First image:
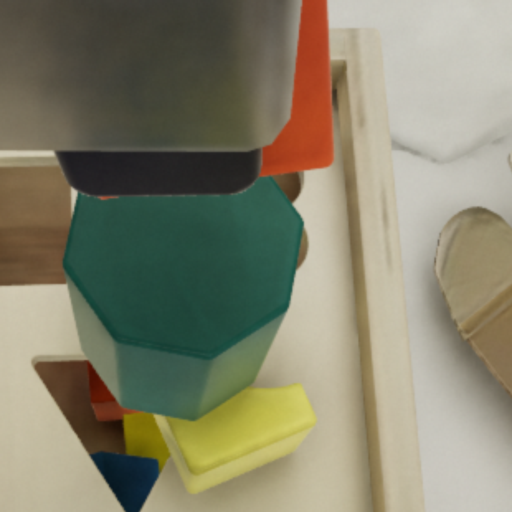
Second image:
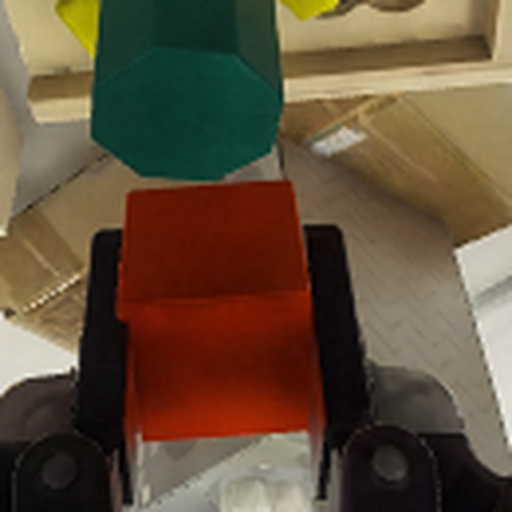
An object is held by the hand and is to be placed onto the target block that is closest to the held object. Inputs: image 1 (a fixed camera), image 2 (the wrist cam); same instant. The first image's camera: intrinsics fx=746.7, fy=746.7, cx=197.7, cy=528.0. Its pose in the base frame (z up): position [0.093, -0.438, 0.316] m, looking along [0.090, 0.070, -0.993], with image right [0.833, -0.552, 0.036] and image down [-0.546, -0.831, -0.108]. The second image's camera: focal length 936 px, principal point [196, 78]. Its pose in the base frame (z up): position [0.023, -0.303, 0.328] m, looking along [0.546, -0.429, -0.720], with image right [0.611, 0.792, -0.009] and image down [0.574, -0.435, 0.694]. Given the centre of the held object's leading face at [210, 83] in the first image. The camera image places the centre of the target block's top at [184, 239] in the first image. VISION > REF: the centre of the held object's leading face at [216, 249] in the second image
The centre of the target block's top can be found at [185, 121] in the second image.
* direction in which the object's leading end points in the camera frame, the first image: [0.20, 0.14, 0.97]
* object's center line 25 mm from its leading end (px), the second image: [220, 355]
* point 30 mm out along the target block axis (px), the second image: [182, 245]
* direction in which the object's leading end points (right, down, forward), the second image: [-0.01, -0.50, 0.86]
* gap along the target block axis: 29.1 mm
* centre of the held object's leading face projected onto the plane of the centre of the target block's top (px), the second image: [215, 130]
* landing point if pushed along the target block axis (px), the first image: [200, 206]

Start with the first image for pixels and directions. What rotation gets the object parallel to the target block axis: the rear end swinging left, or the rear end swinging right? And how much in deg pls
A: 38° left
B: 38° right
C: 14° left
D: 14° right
D

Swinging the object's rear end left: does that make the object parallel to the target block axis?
no

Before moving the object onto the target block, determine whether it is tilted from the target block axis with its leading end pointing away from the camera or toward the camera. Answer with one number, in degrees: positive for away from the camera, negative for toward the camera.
-1

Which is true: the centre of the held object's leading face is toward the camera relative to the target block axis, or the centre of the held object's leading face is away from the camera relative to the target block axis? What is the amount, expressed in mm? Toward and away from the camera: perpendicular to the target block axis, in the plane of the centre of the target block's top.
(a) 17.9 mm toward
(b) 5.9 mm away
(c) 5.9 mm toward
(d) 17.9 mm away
b

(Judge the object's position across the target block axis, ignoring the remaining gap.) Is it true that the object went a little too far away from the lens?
Yes

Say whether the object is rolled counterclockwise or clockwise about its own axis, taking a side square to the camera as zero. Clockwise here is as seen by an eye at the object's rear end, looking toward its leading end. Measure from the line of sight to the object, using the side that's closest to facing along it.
clockwise

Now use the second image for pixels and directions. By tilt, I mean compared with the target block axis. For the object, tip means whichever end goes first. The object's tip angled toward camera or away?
away

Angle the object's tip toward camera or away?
toward
